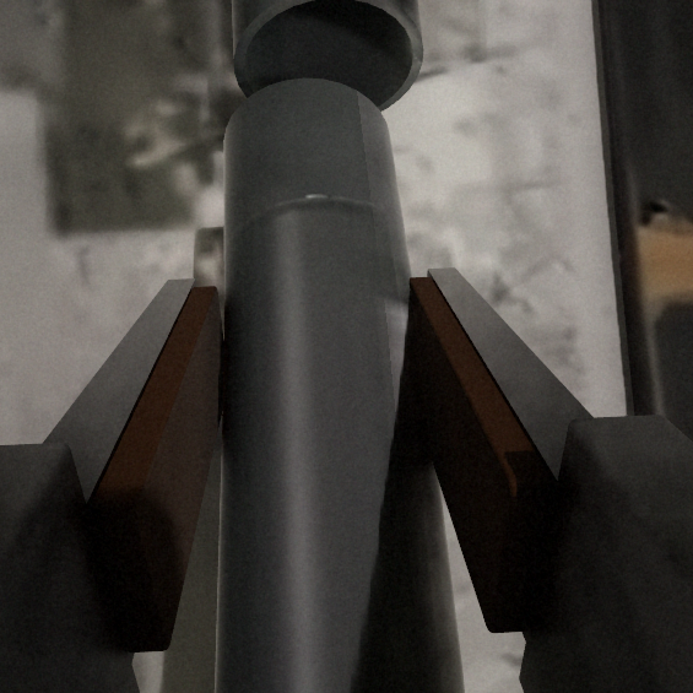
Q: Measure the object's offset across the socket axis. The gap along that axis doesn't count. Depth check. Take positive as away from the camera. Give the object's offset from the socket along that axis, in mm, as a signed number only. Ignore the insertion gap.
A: -4.4

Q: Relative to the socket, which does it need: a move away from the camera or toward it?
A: away

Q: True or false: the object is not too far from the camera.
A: True

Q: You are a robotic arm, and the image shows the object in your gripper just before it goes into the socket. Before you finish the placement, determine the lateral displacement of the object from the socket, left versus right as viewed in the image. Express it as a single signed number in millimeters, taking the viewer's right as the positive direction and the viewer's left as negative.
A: -4.4 mm

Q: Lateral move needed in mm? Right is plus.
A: 4.4 mm

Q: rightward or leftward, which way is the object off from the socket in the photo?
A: leftward

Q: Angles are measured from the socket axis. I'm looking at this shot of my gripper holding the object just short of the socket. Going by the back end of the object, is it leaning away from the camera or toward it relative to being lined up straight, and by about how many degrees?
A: Toward the camera, 14°
